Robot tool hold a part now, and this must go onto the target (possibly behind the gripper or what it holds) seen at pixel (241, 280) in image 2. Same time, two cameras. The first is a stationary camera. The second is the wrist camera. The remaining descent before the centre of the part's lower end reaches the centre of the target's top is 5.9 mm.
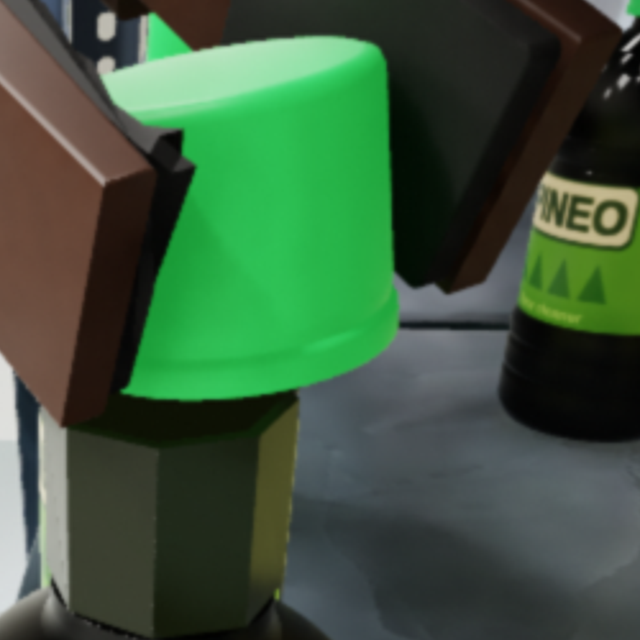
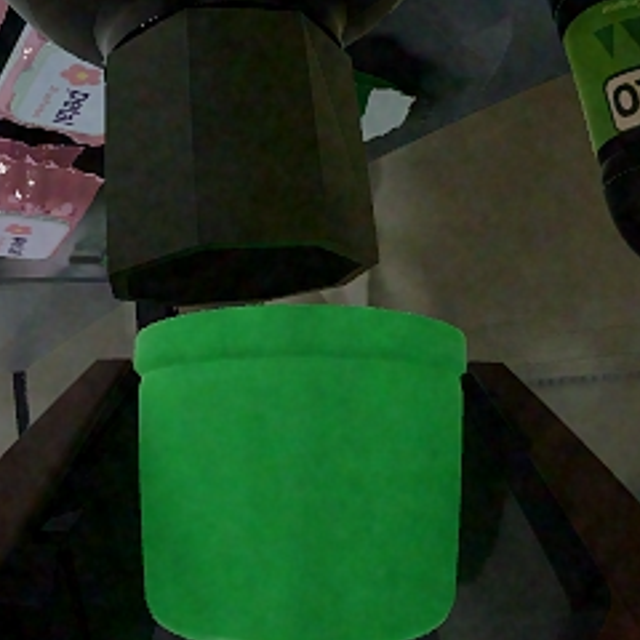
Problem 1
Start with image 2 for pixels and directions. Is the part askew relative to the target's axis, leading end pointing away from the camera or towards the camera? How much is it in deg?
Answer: away, 4 deg
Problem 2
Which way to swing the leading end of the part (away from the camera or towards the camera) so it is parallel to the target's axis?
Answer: towards
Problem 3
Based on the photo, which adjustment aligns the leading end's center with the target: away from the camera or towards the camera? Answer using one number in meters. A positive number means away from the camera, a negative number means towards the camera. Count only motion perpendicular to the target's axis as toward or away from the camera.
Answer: -0.002
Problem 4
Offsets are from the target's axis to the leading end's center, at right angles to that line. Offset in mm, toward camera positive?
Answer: -2 mm
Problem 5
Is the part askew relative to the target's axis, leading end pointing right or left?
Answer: right
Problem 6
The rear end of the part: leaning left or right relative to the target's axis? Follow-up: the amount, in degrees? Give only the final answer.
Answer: left, 6 deg
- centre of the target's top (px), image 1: [168, 394]
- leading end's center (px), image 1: [226, 337]
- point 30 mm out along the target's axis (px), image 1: [180, 83]
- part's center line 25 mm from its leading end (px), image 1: [208, 72]
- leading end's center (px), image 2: [300, 341]
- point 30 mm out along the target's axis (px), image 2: [274, 606]
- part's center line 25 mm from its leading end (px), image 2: [300, 608]
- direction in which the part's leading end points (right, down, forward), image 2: [0.00, -1.00, 0.03]
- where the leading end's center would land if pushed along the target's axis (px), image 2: [294, 280]
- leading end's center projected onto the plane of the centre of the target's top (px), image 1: [223, 392]
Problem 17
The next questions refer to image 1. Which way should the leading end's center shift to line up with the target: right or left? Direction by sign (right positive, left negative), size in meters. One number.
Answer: -0.005
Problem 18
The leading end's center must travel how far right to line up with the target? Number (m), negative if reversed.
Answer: -0.005
